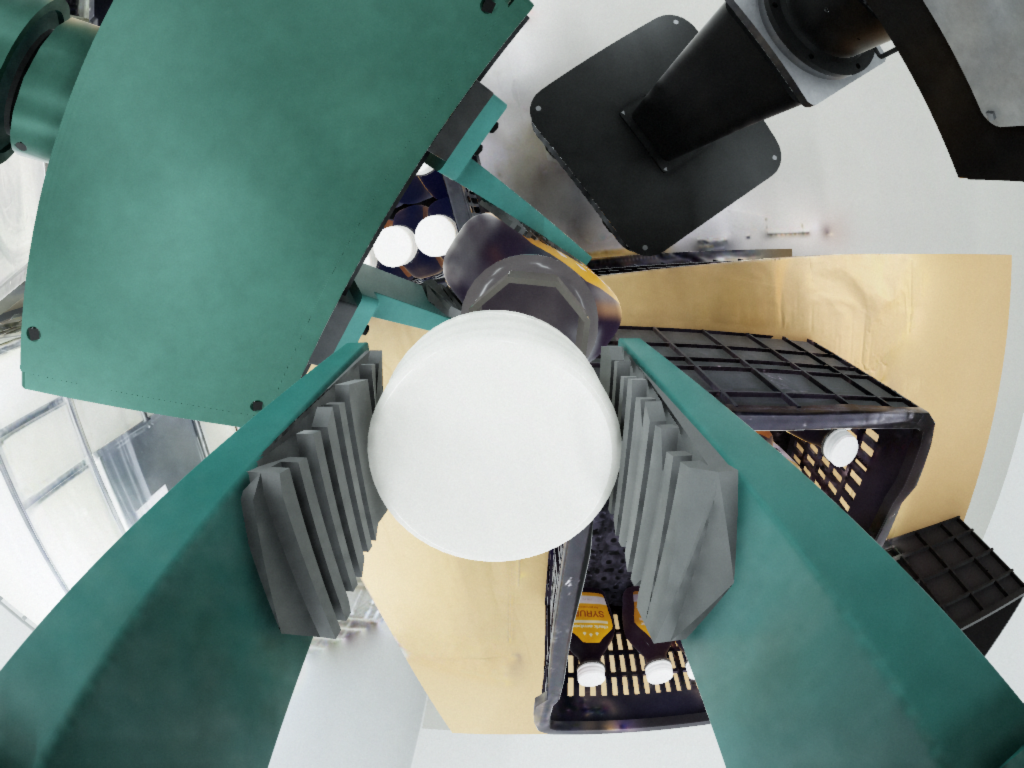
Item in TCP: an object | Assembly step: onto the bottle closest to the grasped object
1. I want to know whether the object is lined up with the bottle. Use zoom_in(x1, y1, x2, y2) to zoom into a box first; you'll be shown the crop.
zoom_in(280, 160, 670, 550)
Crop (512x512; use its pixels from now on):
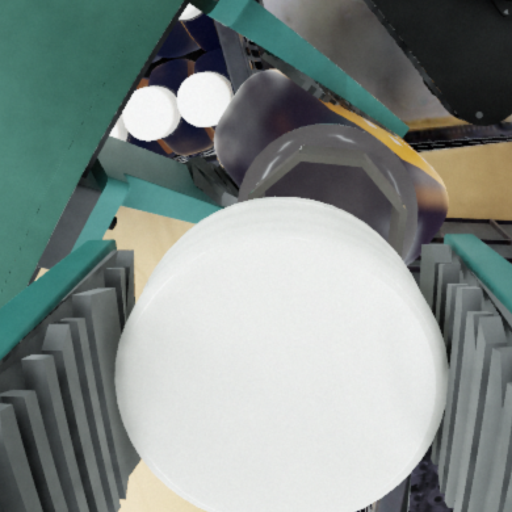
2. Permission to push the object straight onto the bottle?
Not yet. Tilt the object's back end 6° left and 2° away from the camera, pivoting on its leading end. Move the object 3.4 mm right and 5.5 mm toward the camera. Then guide it straight on.
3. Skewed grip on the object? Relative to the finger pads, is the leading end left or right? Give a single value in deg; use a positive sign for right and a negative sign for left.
-1
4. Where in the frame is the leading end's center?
x=281, y=333
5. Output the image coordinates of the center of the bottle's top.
x=325, y=235
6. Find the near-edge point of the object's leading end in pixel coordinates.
x=309, y=198
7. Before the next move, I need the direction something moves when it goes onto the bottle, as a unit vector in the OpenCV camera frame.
[0.07, -0.34, 0.94]
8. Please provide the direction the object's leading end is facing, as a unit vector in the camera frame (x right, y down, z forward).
[-0.04, -0.32, 0.95]
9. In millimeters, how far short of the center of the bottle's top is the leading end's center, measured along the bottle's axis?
Can't tell exactly when looking along the axis: roughly 25 to 38 mm. A look from the side would settle it.
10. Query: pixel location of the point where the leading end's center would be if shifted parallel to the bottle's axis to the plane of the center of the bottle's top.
x=301, y=259
